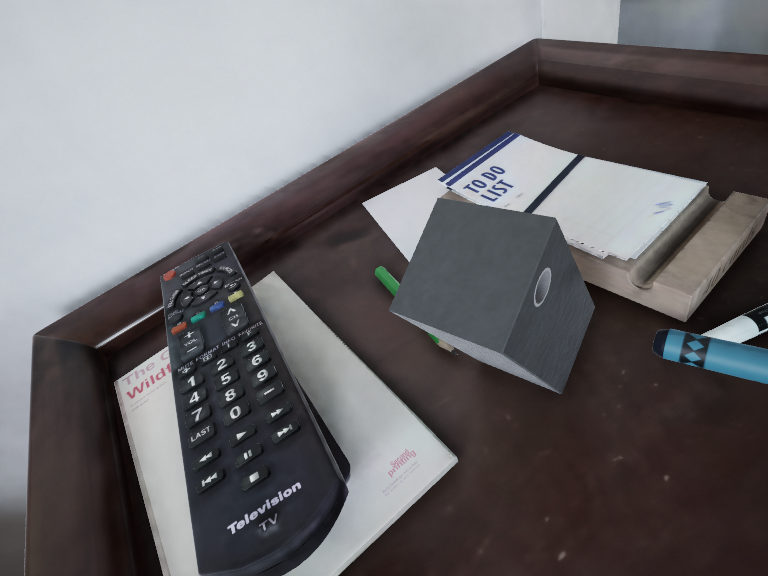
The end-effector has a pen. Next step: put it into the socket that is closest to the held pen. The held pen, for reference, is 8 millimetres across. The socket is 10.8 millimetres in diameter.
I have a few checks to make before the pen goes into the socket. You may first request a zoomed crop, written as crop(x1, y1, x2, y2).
crop(378, 170, 768, 560)
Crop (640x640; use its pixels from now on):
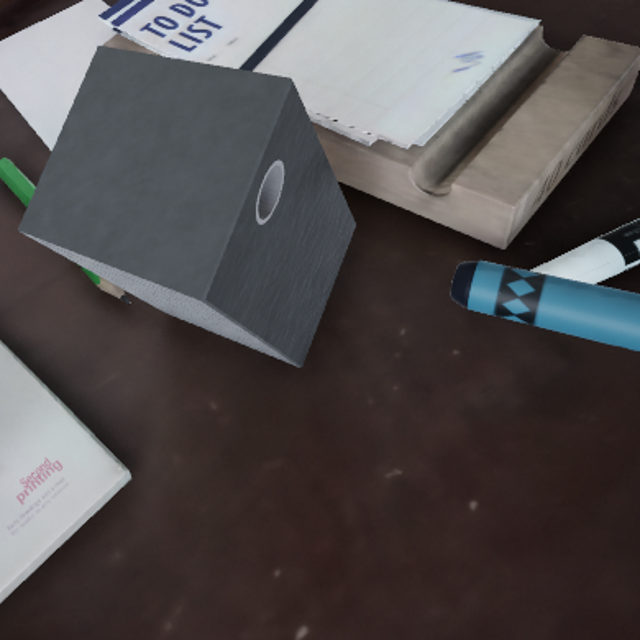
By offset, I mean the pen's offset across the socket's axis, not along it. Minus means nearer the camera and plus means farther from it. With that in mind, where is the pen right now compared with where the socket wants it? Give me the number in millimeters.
-3.0 mm
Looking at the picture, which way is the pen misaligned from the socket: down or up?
Down
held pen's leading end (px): (452, 280)
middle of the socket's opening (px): (270, 192)
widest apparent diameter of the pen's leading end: 42 px
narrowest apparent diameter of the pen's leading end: 5 px
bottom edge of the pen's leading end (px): (447, 300)
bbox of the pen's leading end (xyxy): [446, 259, 457, 300]
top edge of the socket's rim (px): (278, 165)
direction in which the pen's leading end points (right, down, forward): [-0.76, -0.19, 0.62]
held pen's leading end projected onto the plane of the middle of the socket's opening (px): (256, 221)
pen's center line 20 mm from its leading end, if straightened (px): (608, 326)
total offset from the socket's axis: 6.7 mm
